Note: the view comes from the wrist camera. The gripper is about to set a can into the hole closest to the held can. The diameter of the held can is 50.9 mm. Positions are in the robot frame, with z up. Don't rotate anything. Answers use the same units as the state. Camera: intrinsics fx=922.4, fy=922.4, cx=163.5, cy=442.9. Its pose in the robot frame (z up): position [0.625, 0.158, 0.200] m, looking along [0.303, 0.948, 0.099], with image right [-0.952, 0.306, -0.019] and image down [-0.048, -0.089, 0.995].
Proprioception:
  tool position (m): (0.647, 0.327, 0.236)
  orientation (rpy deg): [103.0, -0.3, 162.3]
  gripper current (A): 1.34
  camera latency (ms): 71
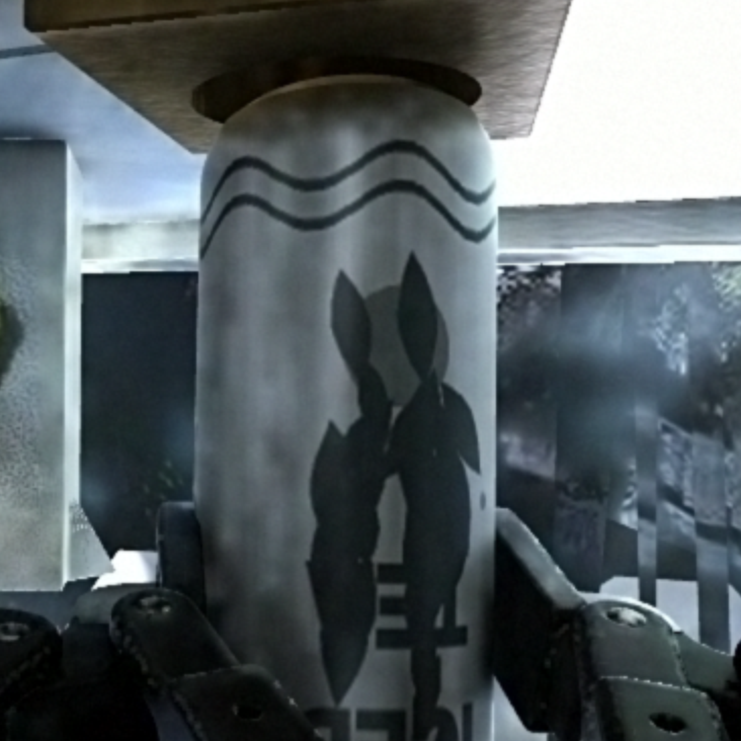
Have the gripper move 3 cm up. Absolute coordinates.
(0.647, 0.327, 0.266)
